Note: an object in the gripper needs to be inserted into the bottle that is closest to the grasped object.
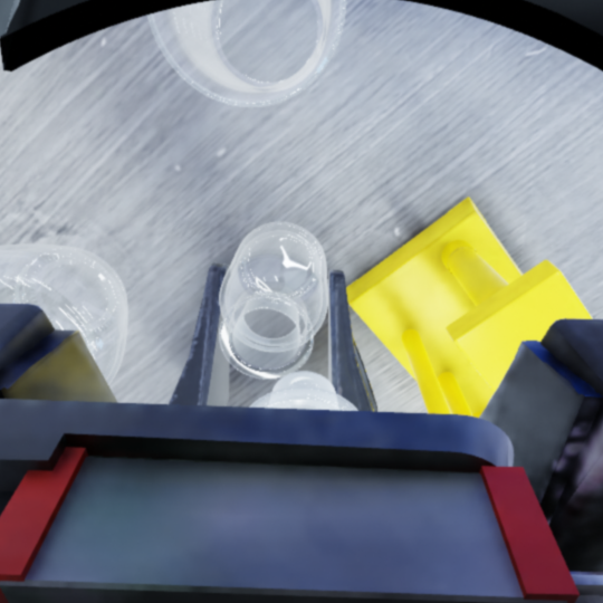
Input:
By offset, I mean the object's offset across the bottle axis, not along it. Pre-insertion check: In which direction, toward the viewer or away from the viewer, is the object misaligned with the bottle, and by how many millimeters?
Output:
Away from the viewer, 11.0 mm
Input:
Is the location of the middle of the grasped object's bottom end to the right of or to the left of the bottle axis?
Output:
Right
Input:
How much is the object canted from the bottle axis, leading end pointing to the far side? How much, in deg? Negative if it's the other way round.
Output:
-2.5
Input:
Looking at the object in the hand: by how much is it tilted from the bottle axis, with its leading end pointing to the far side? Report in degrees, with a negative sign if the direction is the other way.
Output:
-2.5
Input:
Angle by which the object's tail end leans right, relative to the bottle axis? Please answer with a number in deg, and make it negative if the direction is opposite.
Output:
0.5
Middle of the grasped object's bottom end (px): [303, 398]
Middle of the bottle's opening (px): [265, 340]
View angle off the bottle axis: 29.5°
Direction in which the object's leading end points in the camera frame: [-0.01, -0.41, 0.91]
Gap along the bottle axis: 0.0157 m
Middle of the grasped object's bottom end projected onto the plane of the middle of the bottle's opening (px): [304, 371]
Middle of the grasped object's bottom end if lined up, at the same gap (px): [261, 364]
